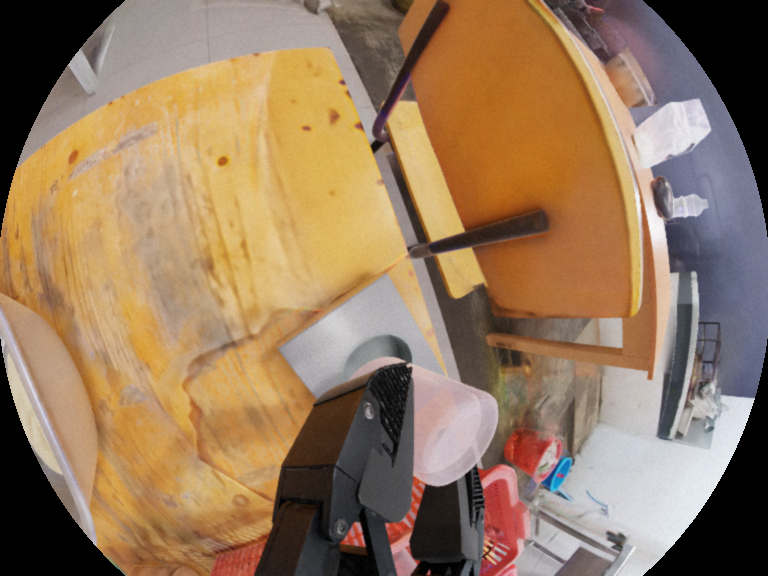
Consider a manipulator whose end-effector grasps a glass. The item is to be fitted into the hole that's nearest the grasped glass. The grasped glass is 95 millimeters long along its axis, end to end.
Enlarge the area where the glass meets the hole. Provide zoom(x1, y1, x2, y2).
zoom(250, 260, 520, 530)
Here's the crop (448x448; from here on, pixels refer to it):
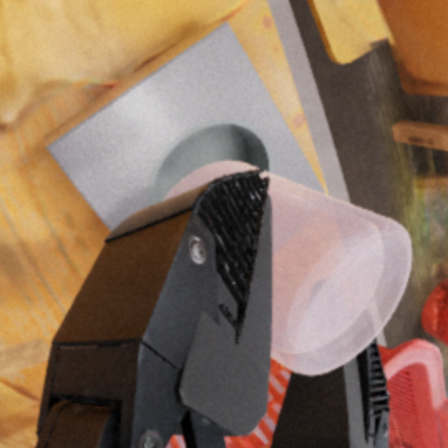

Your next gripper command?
Tilt the glass's rear end 3.7° to the left and 2.8° toward the bottom of the picture, pivoting on its leading end. Move the glass 13.3 mm to the right and 10.2 mm toward the top of the picture. Then slide it straight in.

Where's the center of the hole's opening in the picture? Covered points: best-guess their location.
(213, 183)

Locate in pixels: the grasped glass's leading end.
(213, 224)

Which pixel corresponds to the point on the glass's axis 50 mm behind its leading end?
(277, 260)

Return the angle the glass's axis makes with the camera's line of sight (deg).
32.5°

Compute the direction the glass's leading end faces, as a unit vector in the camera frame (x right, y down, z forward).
[-0.47, 0.07, 0.88]

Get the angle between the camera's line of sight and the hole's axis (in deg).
28.4°

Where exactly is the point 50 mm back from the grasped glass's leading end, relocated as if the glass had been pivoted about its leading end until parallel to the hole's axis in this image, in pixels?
(269, 268)

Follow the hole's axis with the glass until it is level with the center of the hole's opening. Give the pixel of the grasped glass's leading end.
(190, 204)
